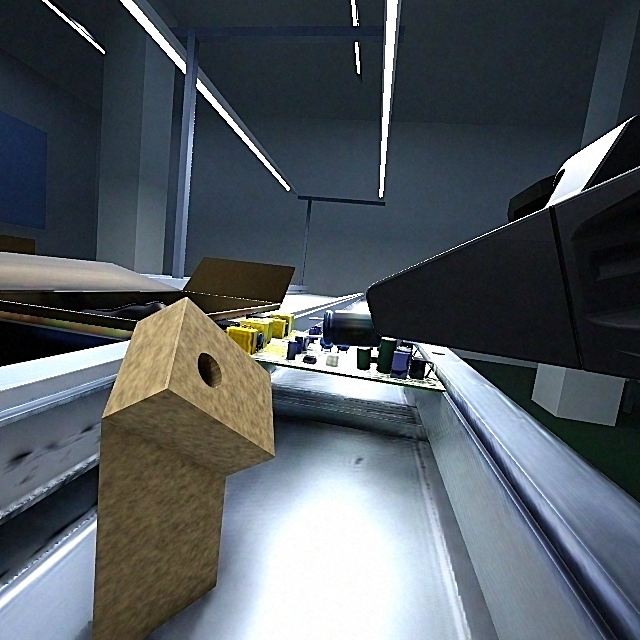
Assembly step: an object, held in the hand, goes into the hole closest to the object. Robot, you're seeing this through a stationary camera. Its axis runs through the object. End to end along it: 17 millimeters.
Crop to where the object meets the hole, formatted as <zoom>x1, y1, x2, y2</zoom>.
<zoom>170, 200, 430, 460</zoom>
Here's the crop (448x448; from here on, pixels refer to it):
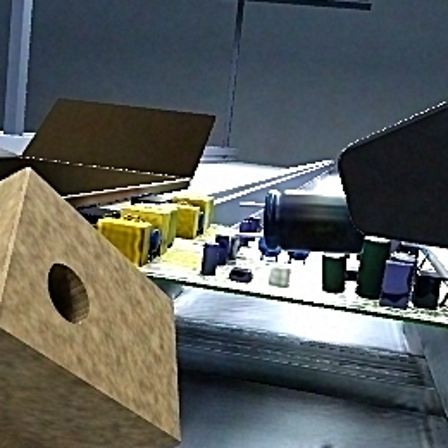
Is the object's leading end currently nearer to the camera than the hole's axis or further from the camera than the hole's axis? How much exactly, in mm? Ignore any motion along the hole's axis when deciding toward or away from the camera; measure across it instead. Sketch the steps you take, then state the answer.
Leading end at (237, 219), hole at (68, 293)
Gap along the axis ≈ 30.8 mm
Pushed straight in, it lands at (56, 301)
Its miss has a component of 15.0 px nearer to the camera
Scale that way ≈ 3.75 px/mm
Offset = 15.0 / 3.75 = 4.0 mm
Final answer: Nearer, 4.0 mm
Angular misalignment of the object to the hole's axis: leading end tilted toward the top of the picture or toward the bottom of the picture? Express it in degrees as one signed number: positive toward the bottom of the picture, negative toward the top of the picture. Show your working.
Leading end at (237, 219)
10 mm back along its center line: (309, 221)
If it were straight, that would be at (302, 189)
The difference has a component of 32.2 px toward the bottom of the picture
At about 7.34 px/mm, that's 32.2 / 7.34 = 4.4 mm
Its back end leans asin(4.4 / 10) = 26° that way, so its leading end points toward the top of the picture
Final answer: -26
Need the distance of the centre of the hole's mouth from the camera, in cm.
9.4 cm
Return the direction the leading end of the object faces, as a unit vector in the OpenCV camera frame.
[-0.99, -0.03, 0.14]
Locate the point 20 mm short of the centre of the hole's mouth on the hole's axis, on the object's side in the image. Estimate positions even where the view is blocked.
(178, 242)
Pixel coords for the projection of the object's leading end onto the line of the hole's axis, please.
(242, 214)
